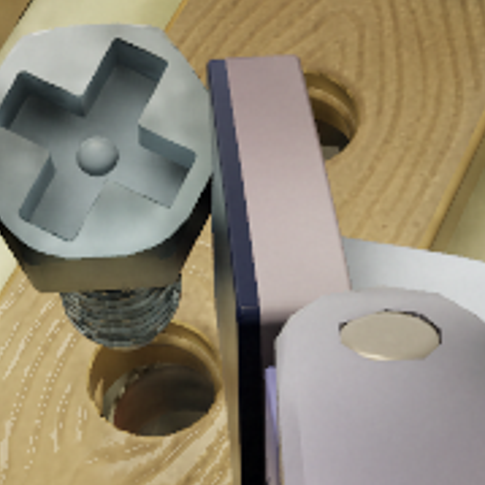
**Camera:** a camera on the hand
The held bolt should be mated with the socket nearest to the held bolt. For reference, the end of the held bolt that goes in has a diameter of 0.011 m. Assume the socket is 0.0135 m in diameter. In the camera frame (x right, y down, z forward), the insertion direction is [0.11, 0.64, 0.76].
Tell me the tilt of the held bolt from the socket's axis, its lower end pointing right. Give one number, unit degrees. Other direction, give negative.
0
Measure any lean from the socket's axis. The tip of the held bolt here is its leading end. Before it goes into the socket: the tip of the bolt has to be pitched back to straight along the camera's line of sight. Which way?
Toward the lens
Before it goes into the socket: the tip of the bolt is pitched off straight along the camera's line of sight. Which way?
Away from the lens
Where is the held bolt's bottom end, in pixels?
[125, 310]
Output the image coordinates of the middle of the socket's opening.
[154, 376]
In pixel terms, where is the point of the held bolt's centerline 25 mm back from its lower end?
[112, 237]
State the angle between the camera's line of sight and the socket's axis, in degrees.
30°
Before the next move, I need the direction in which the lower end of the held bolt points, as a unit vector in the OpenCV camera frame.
[0.06, 0.38, 0.92]
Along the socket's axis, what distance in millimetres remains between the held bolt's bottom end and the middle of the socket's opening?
13.2 mm
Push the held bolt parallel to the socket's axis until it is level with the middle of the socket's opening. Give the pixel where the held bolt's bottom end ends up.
[137, 378]
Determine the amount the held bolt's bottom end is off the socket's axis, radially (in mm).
1.8 mm
